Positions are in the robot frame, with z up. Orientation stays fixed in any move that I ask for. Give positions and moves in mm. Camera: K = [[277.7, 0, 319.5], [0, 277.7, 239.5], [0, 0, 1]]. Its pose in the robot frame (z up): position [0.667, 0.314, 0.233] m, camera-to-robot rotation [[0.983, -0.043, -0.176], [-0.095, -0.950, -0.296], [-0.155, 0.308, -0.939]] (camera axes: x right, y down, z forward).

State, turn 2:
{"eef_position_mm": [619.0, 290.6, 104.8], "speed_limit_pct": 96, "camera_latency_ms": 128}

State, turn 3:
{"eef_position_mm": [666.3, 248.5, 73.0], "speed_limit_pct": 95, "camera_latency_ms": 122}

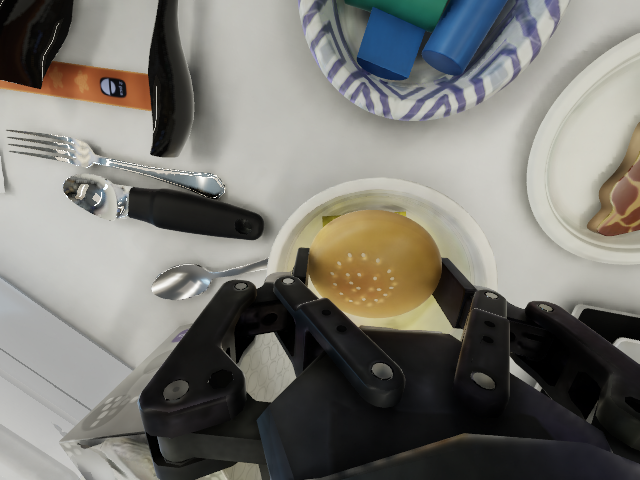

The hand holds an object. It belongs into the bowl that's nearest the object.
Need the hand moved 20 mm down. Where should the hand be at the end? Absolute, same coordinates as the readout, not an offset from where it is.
[666.3, 248.5, 53.0]
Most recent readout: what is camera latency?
122 ms
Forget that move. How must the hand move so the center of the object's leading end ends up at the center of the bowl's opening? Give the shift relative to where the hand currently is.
[1.2, -29.7, -21.9]
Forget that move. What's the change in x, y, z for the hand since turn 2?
[47.3, -42.1, -31.8]
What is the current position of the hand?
[666.3, 248.5, 73.0]
